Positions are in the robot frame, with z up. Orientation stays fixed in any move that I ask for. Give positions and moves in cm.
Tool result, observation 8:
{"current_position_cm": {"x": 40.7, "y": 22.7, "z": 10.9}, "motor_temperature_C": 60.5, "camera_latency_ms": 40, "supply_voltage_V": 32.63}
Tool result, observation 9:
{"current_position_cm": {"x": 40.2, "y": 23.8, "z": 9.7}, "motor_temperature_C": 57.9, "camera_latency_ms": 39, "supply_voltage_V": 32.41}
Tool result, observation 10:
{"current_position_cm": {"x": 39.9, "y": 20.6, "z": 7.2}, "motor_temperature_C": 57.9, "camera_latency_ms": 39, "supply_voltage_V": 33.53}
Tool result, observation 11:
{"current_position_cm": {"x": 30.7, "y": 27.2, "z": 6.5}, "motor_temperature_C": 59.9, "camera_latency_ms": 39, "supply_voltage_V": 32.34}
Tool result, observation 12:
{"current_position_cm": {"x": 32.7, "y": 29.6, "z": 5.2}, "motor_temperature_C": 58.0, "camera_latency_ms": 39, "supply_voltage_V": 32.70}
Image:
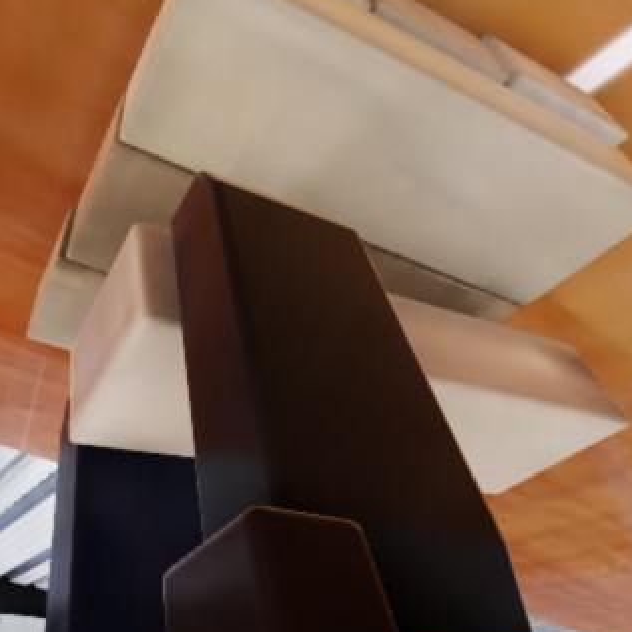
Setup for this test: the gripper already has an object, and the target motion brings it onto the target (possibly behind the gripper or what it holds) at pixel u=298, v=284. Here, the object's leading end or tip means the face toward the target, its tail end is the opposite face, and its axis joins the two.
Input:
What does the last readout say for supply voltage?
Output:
32.70 V
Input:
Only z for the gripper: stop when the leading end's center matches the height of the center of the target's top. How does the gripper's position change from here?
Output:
{"x": 0.0, "y": 0.0, "z": -1.4}
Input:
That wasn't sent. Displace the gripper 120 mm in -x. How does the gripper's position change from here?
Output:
{"x": -12.0, "y": 0.0, "z": 0.0}
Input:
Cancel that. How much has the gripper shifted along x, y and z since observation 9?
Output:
{"x": -7.5, "y": 5.8, "z": -4.5}
